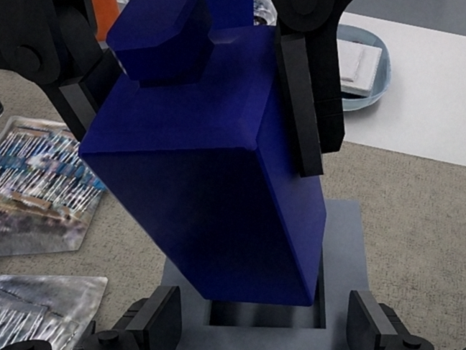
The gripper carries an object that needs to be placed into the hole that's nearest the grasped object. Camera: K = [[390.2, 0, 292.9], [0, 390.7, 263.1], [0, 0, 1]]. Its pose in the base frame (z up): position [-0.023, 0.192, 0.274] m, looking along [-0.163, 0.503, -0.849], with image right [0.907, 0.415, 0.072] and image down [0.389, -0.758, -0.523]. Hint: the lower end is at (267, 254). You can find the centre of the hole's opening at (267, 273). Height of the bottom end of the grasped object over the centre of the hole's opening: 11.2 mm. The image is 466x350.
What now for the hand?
Swing the object's top 15 degrees right, pivoting on its lower end. Turn it 9 degrees counterclockwise, as seen from its top. Shift the object 0.002 m to the near side. Then push it straight in.
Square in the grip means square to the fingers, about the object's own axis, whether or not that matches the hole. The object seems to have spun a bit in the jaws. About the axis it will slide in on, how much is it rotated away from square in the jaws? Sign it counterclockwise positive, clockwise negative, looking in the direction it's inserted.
-11°
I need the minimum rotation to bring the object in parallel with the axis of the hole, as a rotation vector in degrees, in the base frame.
[-7, 14, 0]
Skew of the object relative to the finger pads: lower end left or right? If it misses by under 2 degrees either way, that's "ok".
ok
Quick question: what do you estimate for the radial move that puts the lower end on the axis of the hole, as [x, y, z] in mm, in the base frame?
[1.1, -2.2, 0.0]
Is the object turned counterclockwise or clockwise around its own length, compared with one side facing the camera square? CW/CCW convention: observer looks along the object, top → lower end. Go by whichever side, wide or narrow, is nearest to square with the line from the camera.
Clockwise
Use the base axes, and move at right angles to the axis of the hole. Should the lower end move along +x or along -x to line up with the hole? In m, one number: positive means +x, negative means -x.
0.001
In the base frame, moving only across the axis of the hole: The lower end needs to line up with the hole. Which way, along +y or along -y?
-y
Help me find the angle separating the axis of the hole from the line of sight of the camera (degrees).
30 degrees
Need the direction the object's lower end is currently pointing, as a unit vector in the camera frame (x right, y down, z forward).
[0.19, 0.51, 0.84]
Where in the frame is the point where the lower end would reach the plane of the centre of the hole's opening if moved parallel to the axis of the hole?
(267, 268)
